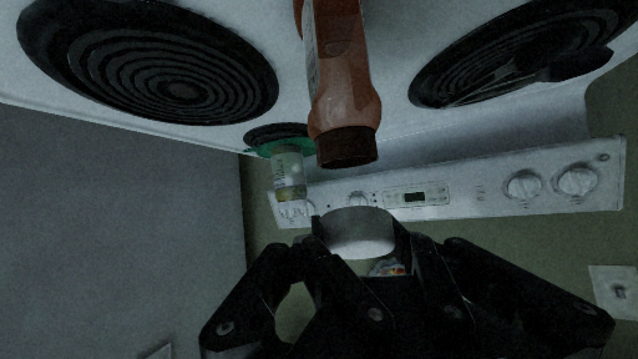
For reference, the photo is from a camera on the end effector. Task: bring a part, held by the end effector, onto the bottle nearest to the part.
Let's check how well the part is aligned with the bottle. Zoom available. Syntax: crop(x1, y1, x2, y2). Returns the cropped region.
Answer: crop(300, 140, 450, 290)
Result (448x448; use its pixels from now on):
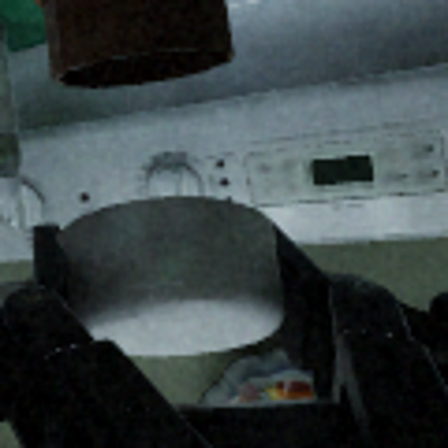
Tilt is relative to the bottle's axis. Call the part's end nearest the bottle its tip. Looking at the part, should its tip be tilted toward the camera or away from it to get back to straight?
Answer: toward
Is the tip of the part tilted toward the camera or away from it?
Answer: away
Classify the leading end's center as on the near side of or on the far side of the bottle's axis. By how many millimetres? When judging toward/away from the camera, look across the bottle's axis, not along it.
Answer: Unclear from this view: somewhere between 20 mm to the near side and 4 mm to the far side. I'd look again from closer, or from another side.
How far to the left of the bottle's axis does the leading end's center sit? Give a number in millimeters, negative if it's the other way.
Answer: 1
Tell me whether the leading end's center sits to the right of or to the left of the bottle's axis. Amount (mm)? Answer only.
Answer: 1 mm left
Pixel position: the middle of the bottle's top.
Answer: [142, 71]
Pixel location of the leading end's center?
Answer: [161, 239]
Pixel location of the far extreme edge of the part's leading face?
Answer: [165, 272]
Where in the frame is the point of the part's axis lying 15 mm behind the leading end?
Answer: [168, 298]
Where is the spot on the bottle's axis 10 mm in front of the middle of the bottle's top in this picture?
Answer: [147, 108]
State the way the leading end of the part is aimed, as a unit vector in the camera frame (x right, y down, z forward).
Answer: [-0.02, -0.84, 0.53]
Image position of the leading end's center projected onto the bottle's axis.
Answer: [163, 239]
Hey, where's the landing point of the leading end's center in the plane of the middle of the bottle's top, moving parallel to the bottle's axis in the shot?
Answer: [140, 71]
